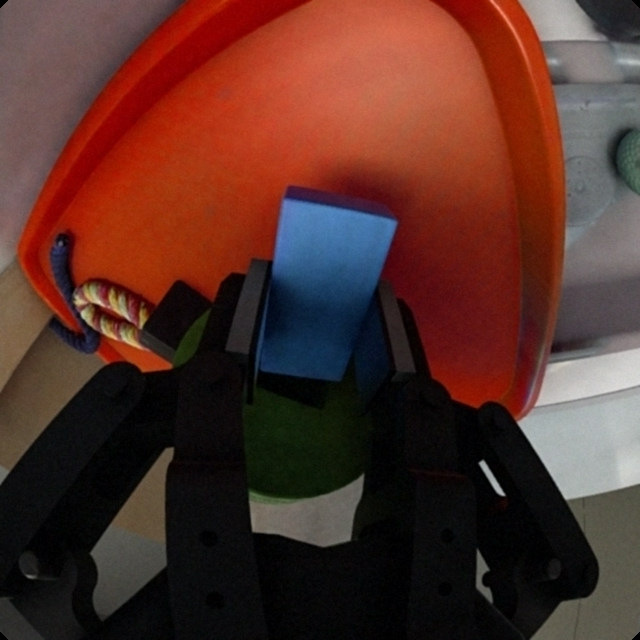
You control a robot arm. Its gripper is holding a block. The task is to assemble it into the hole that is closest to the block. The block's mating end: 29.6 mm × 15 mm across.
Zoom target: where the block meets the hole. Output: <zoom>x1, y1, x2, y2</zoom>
<zoom>230, 130, 540, 440</zoom>
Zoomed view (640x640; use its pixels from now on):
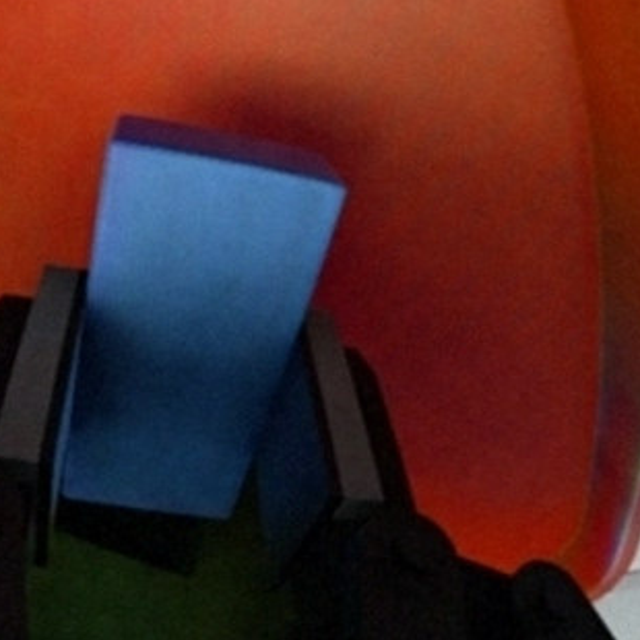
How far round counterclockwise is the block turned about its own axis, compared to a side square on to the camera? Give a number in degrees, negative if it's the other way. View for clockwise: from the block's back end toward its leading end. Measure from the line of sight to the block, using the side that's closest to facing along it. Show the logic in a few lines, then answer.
Across its leading end, its midline runs from [65, 469] to [226, 492]
Square to the camera, that would run from [67, 462] to [226, 499]
So it's rolled about 7° counterclockwise
Final answer: 7
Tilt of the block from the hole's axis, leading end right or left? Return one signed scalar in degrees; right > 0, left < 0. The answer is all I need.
9
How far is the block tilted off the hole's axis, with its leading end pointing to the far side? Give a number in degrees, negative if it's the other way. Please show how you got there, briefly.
If it were straight, the block would be seen about 32° from end-on
It's seen about 45° from end-on
Its back end leans 45 - 32 = 13° to the far side, so its leading end points to the near side
Final answer: -13
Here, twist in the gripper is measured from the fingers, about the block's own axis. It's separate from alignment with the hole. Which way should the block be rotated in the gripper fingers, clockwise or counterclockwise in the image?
Counterclockwise
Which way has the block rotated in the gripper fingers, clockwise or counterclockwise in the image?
Clockwise
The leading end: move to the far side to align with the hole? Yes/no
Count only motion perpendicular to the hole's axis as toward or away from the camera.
No
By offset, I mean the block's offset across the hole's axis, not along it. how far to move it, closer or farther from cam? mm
closer, 2.3 mm
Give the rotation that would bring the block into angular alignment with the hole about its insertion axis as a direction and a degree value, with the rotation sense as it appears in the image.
clockwise 11 deg
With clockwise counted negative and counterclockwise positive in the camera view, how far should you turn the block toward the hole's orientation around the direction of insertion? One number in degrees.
-11°
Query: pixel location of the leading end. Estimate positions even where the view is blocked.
[147, 481]
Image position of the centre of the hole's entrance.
[125, 512]
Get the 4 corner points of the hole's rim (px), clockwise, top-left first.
[62, 446], [212, 503], [192, 579], [30, 519]
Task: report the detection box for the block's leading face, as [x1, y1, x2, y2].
[59, 441, 228, 523]
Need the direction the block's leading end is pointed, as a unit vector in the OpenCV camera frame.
[-0.20, 0.78, 0.59]
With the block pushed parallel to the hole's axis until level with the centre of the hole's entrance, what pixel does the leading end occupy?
[135, 505]
